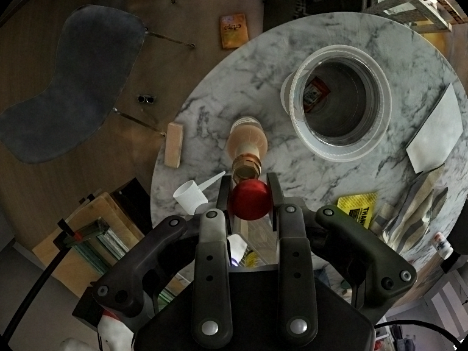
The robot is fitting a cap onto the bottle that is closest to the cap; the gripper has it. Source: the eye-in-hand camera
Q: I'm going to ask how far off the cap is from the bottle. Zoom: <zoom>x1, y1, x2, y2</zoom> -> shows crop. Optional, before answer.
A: <zoom>200, 140, 300, 240</zoom>
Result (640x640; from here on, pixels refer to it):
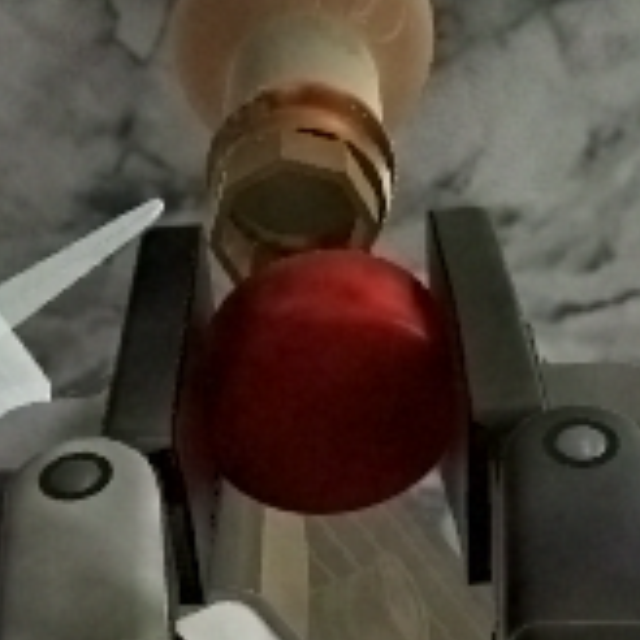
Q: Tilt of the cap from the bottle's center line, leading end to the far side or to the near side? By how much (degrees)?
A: Far side, 0.3°
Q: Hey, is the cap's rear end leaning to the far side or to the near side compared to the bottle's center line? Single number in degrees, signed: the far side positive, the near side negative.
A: -0.3
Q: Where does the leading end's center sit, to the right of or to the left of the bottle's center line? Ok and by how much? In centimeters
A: Right, 0.4 cm
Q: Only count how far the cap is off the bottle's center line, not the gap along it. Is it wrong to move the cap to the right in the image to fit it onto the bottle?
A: Yes
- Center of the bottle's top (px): [292, 236]
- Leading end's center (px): [323, 352]
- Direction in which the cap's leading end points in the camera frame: [0.08, -0.44, 0.90]
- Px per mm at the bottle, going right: 8.1
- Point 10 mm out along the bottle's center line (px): [291, 275]
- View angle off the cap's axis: 31.6°
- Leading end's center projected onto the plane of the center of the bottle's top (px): [321, 237]
